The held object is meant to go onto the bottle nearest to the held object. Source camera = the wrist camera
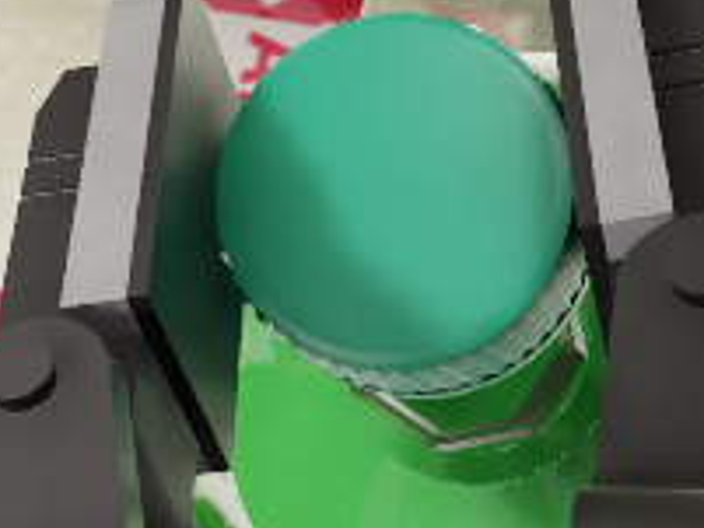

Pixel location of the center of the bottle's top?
(452, 324)
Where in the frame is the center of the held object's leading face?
(424, 223)
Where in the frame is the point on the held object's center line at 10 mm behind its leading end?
(404, 201)
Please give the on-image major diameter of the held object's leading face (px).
351
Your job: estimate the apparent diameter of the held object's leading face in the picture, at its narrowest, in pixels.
338
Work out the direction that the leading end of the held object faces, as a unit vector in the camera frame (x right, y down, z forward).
[0.20, 0.20, 0.96]
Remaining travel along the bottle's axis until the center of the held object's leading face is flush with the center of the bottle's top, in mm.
Can't tell exactly from nearly end-on: roughly 16 to 36 mm. A look from the side would help.
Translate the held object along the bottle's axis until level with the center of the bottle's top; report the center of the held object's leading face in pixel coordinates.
(476, 267)
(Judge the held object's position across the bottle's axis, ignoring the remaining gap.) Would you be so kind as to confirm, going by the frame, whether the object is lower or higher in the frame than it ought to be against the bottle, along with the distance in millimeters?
Higher, 6 mm
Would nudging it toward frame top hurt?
Yes
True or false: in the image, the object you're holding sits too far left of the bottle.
False
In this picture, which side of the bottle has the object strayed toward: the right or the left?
It has strayed toward the right.
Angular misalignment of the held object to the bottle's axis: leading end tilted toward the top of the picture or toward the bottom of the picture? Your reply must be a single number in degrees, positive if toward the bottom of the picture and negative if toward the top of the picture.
2
